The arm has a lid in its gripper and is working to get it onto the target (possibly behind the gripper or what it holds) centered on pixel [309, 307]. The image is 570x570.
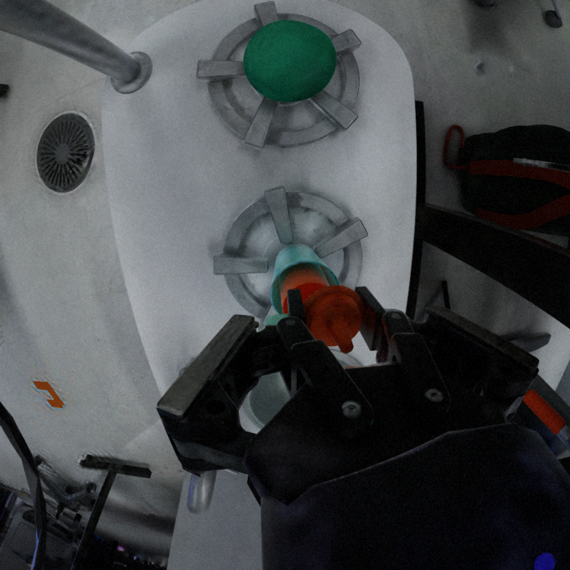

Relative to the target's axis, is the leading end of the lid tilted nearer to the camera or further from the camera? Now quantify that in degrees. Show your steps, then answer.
If it were straight, the lid would be seen about 31° from end-on
It's seen about 36° from end-on
Its back end leans 36 - 31 = 5° further from the camera, so its leading end points nearer to the camera
Answer: 5° nearer
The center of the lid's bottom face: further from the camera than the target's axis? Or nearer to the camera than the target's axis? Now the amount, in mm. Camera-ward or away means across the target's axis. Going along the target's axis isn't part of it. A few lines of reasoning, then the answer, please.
Leading end at (331, 314), target at (309, 307)
Gap along the axis ≈ 27.3 mm
Pushed straight on, it lands at (323, 293)
Its miss has a component of 8.6 px nearer to the camera
Scale that way ≈ 1.41 px/mm
Offset = 8.6 / 1.41 = 6.1 mm
Answer: 6.1 mm nearer
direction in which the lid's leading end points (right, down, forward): [-0.11, -0.44, 0.89]
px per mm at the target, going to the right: 1.6
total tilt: 5°
